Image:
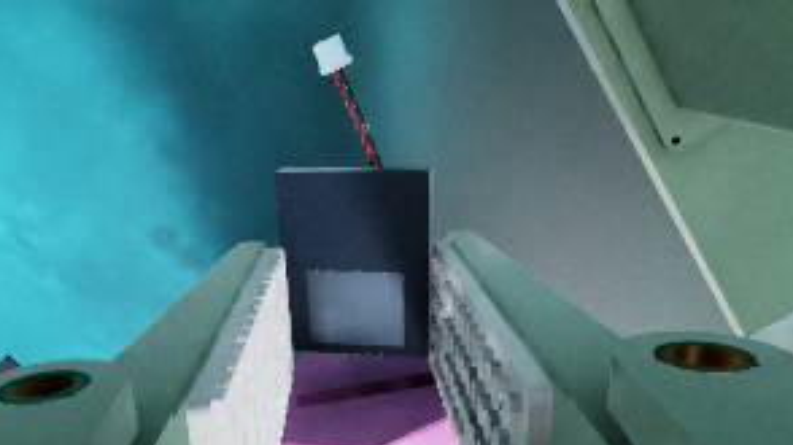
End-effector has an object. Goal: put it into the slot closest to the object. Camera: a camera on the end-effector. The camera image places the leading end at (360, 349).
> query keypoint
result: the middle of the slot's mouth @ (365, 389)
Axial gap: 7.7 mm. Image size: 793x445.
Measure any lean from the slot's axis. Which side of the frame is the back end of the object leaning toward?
Right
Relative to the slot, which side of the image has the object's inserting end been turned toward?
Left
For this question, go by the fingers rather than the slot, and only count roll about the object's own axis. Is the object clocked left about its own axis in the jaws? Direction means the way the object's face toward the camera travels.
yes
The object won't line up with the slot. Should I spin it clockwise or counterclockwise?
Spin it 13.8° counterclockwise.
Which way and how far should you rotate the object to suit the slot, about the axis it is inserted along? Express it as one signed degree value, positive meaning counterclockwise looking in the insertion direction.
+13.8°
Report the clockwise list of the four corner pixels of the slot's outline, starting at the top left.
(296, 395), (435, 371), (438, 384), (293, 409)
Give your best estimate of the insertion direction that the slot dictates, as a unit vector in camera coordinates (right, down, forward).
[0.20, 0.88, 0.42]
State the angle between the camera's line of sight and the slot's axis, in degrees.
64.4
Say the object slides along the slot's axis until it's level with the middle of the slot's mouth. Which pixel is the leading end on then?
(368, 388)
